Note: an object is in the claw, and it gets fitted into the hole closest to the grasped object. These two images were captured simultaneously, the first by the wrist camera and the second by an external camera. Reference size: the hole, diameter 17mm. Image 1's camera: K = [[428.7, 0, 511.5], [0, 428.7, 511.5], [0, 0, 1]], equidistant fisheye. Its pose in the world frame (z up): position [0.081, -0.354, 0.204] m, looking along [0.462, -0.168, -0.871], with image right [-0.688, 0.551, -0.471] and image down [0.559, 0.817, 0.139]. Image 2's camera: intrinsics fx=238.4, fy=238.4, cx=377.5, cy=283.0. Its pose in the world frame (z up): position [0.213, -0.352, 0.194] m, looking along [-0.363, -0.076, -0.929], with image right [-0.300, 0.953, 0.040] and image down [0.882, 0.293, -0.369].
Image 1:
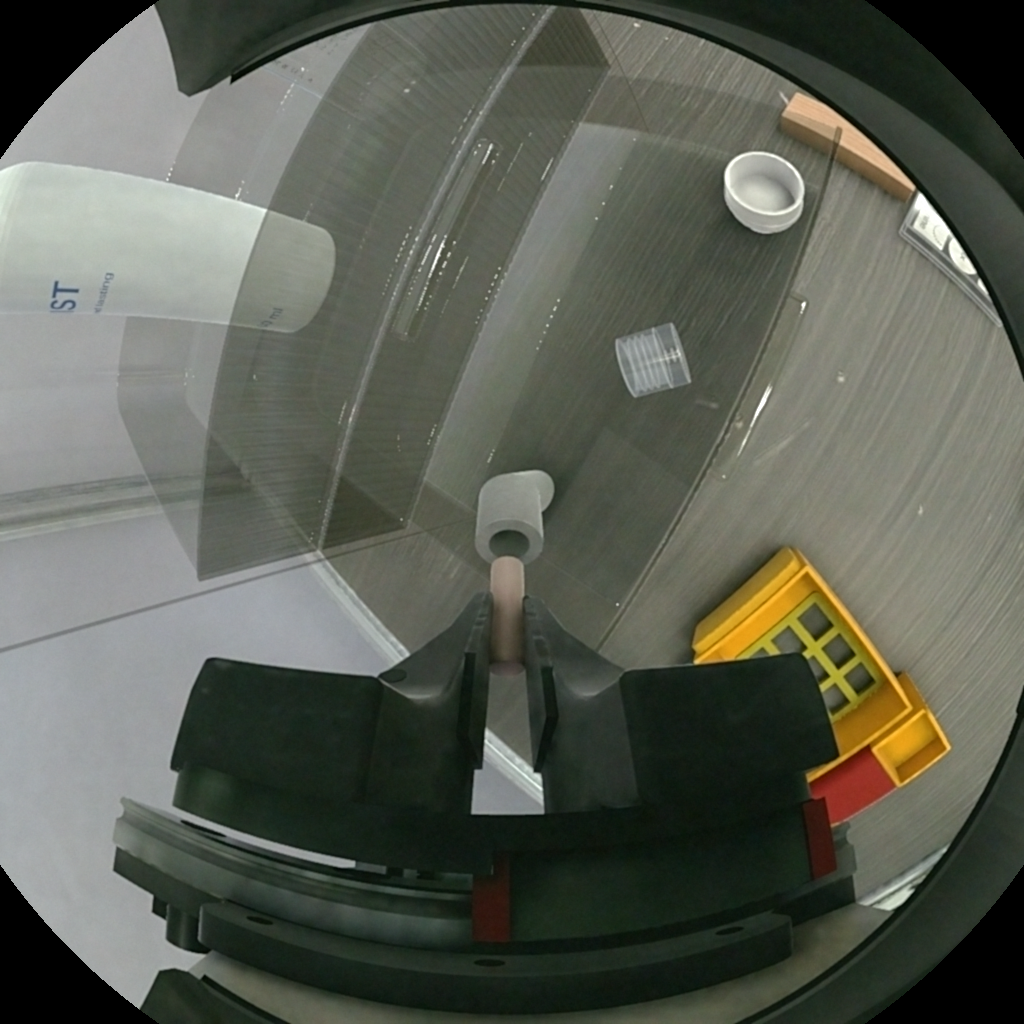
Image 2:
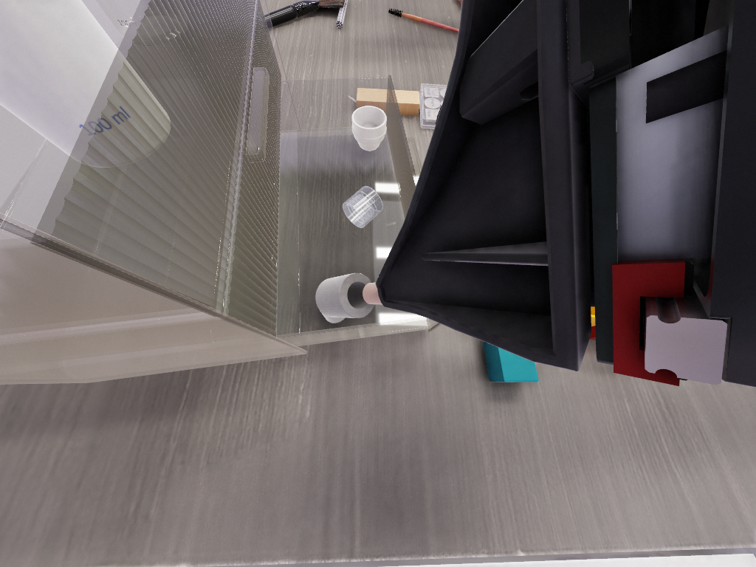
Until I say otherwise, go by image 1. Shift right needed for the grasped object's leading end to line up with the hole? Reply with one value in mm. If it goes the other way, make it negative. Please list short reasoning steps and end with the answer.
Leading end at (507, 567), hole at (509, 544)
Gap along the axis ≈ 12.9 mm
Pushed straight in, it lands at (507, 543)
Its miss has a component of 1.6 px left
Scale that way ≈ 2.45 px/mm
Offset = 1.6 / 2.45 = 0.7 mm
Answer: 0.7
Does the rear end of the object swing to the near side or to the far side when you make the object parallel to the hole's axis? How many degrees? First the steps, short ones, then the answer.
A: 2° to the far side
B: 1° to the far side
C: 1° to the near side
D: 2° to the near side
Leading end at (507, 567)
30 mm back along its center line: (506, 633)
If it were straight, that would be at (506, 631)
The difference has a component of 2.1 px to the far side
At about 1.64 px/mm, that's 2.1 / 1.64 = 1.3 mm
Its rear end leans asin(1.3 / 30) = 2° that way, so its leading end points to the near side
Answer: D
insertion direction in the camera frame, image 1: [0.00, -0.64, 0.77]
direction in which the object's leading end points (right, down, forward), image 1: [0.00, -0.67, 0.74]
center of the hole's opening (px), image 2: (358, 295)
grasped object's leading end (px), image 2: (371, 293)
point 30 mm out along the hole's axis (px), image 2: (392, 292)
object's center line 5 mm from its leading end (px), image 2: (376, 293)
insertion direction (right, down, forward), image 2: [-0.65, 0.09, 0.75]
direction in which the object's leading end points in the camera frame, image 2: [-0.66, 0.05, 0.75]
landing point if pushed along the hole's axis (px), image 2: (357, 294)
